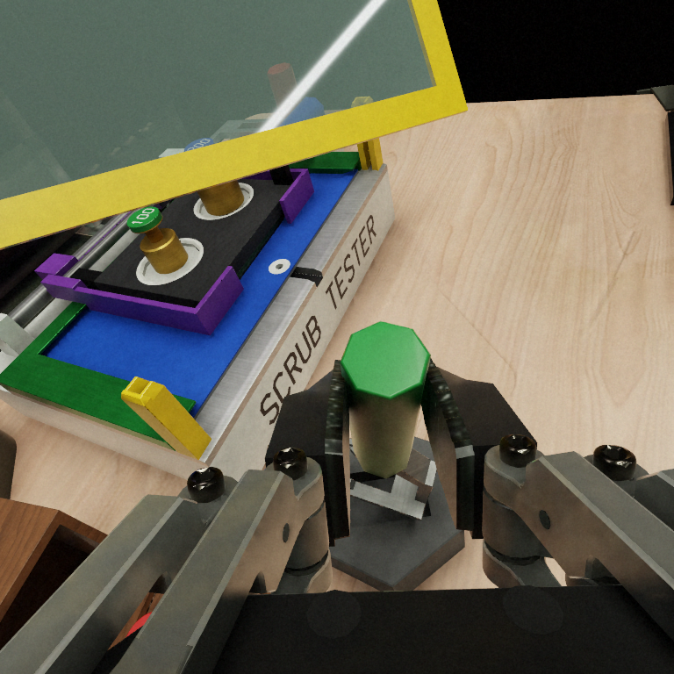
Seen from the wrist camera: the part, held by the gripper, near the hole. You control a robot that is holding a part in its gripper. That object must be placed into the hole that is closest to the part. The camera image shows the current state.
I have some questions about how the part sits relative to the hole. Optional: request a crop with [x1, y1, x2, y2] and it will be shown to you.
[240, 190, 660, 610]
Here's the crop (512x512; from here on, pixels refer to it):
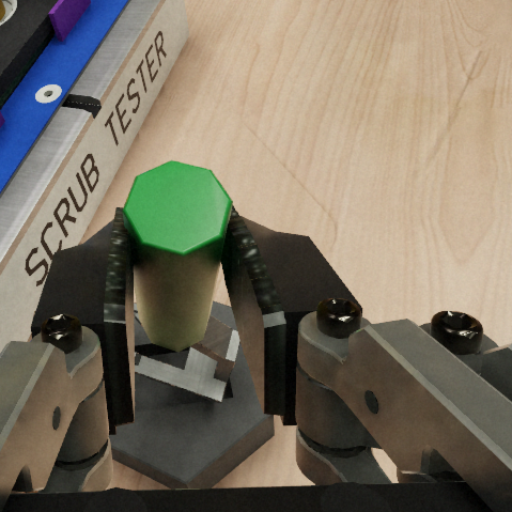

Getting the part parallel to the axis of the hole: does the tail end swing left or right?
Left

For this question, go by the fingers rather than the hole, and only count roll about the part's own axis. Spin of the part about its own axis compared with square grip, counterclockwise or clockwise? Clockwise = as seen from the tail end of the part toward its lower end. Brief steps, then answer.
Across its lower end, its midline runs from (122, 335) to (229, 370)
Square in the fingers, that would run from (119, 355) to (230, 349)
So it's rolled about 21° clockwise
=> Clockwise

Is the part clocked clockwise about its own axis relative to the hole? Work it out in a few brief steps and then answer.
Across its lower end, its midline runs from (122, 335) to (229, 370)
Matched to the hole, that would run from (119, 358) to (230, 347)
So it's rolled about 24° clockwise
=> Yes

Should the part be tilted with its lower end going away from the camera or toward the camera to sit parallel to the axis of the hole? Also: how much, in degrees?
Toward, 12°

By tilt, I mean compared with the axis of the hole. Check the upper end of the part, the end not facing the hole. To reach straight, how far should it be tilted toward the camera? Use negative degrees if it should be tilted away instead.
-12°

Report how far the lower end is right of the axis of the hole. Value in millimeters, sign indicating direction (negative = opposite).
3.3

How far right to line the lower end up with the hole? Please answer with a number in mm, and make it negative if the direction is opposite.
-3.3
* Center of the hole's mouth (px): (172, 371)
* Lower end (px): (174, 352)
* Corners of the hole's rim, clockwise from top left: (118, 348), (221, 333), (233, 397), (121, 412)
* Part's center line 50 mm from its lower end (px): (176, 310)
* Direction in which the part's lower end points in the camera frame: [0.08, 0.52, 0.85]
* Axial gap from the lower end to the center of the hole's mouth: 18.0 mm
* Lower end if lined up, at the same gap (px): (165, 352)
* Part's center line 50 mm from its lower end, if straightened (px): (150, 284)
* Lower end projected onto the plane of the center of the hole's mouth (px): (181, 371)
